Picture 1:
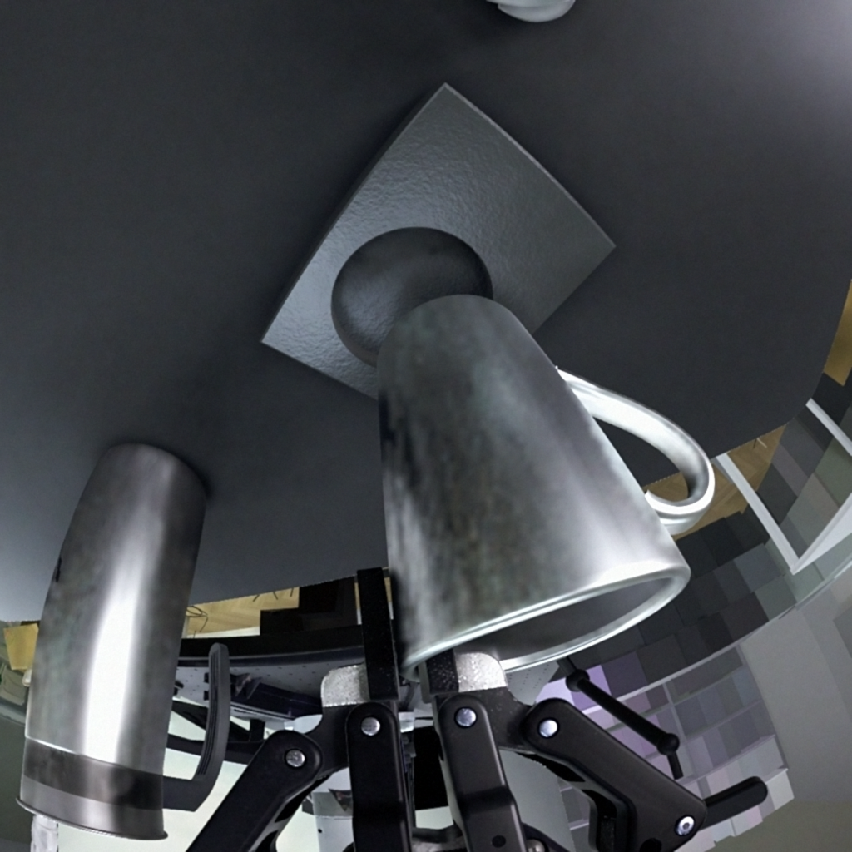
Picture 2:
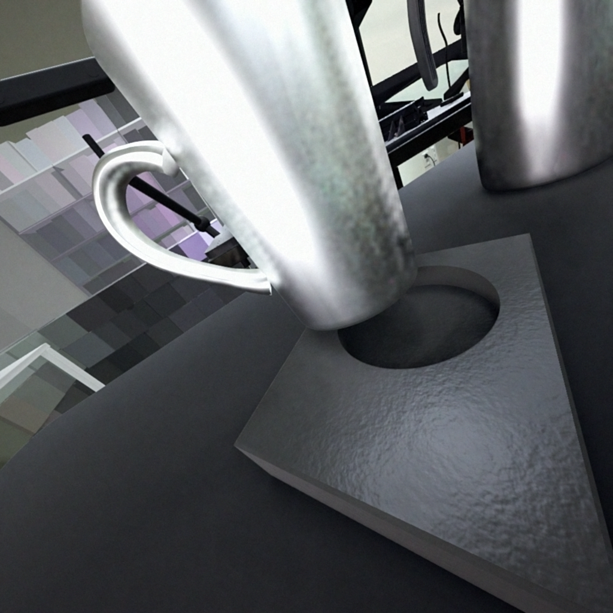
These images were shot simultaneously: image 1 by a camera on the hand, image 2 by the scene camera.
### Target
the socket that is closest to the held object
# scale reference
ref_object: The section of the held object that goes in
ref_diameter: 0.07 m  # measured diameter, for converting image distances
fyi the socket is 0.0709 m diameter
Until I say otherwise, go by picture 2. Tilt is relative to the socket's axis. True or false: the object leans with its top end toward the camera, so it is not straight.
False

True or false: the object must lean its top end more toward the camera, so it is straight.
True

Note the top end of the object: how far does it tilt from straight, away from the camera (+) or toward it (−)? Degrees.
5°

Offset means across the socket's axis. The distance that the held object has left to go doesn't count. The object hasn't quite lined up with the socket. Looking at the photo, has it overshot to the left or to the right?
It has overshot to the left.

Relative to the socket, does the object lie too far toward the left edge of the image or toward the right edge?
It lies too far toward the left edge.

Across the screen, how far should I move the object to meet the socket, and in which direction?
20 mm to the right

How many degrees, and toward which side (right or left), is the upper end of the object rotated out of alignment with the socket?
2° to the left

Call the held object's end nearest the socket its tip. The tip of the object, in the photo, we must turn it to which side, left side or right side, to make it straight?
left

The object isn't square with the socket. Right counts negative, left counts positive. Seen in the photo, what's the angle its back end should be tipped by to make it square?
-2°

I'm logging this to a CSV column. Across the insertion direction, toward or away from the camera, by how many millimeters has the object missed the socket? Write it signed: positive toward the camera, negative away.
-20

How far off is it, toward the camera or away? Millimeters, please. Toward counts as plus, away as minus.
-20 mm
